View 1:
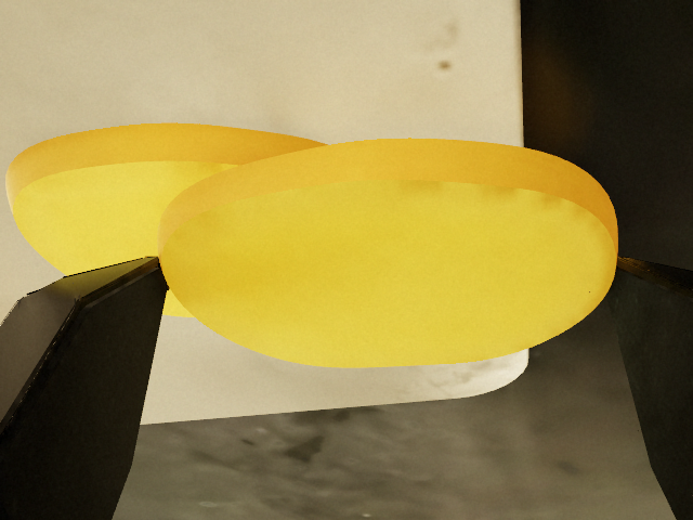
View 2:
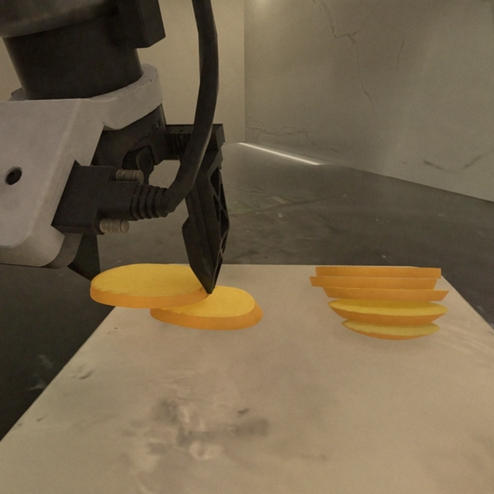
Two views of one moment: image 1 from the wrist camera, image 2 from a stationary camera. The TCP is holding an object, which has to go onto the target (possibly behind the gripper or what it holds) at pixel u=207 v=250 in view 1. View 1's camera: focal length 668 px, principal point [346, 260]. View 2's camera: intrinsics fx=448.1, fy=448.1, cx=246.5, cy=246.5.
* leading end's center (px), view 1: [386, 260]
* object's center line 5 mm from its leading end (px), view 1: [387, 285]
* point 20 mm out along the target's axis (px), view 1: [189, 353]
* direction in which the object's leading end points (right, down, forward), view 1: [0.00, -0.78, 0.62]
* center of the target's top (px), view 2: [204, 299]
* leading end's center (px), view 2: [152, 288]
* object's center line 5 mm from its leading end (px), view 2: [151, 280]
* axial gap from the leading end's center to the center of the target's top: 5.2 mm
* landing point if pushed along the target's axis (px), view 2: [152, 296]
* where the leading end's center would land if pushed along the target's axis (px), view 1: [385, 235]

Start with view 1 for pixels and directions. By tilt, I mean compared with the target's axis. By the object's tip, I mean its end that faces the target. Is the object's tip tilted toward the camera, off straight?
No.

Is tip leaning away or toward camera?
away

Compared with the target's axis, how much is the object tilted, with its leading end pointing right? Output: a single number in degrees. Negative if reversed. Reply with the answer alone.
-0.5

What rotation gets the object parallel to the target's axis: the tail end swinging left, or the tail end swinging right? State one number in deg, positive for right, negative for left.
-0.5

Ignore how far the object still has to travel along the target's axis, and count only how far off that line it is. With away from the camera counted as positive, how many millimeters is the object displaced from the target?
-8.2 mm

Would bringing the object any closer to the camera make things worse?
Yes
